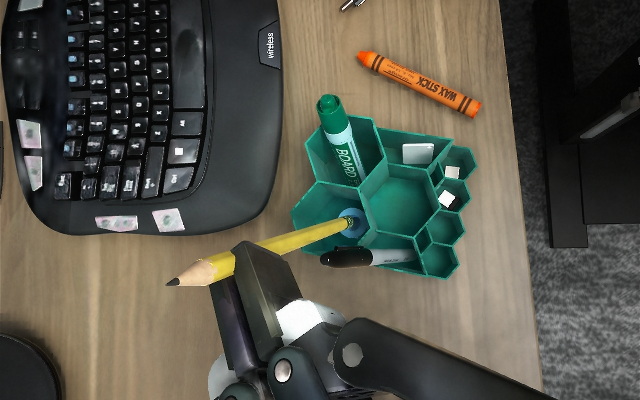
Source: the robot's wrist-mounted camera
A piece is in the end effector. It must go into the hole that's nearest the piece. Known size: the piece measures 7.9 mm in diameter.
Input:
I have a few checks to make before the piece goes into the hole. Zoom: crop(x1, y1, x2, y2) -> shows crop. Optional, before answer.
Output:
crop(310, 180, 410, 280)
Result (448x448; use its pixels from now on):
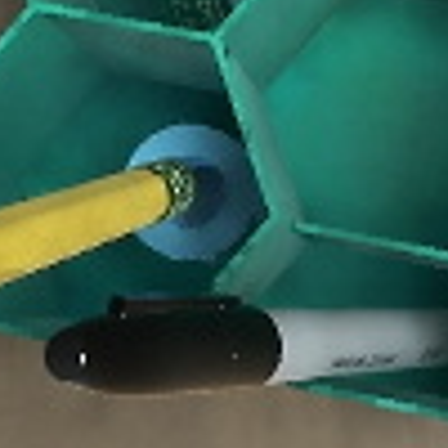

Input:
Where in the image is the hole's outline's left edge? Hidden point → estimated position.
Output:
(153, 191)

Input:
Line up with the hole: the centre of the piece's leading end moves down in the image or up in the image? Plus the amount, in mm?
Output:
up, 5.1 mm

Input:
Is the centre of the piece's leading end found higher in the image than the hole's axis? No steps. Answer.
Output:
no

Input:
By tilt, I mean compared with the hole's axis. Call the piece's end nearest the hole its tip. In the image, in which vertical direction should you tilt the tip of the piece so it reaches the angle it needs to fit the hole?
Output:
Down

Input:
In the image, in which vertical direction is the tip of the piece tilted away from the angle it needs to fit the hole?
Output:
Up

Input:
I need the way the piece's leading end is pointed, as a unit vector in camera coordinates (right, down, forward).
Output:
[0.30, -0.04, 0.95]

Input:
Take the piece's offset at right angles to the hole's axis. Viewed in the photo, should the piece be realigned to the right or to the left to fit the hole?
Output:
Left

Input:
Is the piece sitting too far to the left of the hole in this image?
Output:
No

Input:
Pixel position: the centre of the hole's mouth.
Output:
(189, 191)

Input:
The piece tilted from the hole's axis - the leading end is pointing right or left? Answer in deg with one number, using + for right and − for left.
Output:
7

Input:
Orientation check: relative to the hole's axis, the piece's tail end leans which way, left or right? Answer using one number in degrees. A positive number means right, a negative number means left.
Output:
-7

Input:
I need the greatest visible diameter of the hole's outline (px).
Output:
73 px

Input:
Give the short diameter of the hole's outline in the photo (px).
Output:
72 px

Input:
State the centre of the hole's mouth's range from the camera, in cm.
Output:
37.3 cm

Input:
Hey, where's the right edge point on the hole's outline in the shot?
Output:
(226, 191)

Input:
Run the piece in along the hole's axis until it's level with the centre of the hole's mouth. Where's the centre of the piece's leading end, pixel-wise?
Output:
(233, 219)

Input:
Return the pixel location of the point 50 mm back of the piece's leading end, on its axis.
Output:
(60, 224)

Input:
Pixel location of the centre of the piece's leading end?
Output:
(169, 186)
